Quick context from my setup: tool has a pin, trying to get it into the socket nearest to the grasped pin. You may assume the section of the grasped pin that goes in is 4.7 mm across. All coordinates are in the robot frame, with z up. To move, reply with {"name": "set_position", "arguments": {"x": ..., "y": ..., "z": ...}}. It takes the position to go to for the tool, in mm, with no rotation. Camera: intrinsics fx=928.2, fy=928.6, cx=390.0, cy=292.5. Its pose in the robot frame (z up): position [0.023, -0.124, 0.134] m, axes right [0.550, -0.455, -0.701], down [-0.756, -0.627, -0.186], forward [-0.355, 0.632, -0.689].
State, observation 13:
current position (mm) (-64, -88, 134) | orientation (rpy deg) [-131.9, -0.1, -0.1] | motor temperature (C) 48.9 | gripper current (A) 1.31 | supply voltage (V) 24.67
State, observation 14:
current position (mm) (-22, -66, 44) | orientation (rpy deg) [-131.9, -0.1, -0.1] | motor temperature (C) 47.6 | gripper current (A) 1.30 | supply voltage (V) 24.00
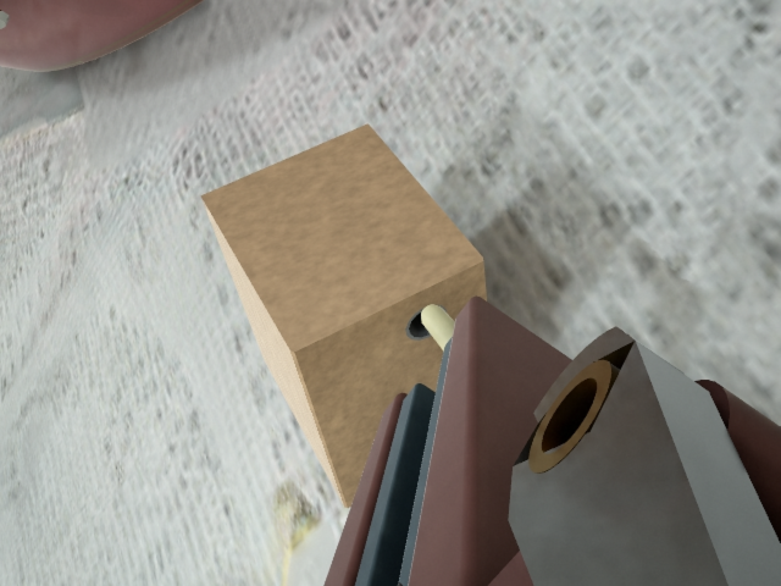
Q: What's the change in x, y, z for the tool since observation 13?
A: (42, 22, -90)
